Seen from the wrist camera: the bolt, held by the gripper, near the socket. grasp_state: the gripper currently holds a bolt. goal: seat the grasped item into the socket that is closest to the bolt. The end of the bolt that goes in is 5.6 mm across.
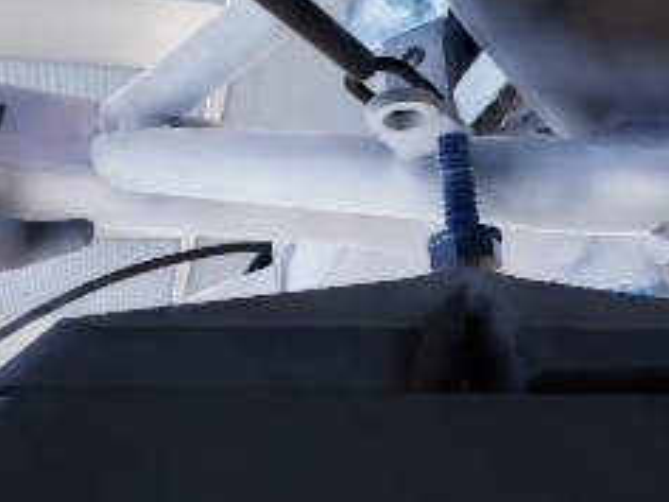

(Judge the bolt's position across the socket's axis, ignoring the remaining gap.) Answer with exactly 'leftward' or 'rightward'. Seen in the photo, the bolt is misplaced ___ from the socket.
rightward

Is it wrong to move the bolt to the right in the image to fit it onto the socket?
Yes

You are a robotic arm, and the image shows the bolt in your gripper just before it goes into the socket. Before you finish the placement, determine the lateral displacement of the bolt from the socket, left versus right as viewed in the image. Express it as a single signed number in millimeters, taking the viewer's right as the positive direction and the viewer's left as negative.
+7.8 mm

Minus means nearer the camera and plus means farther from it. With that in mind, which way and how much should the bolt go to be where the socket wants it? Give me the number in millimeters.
-4.5 mm

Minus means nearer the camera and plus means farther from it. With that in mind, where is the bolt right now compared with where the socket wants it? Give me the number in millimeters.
+4.5 mm
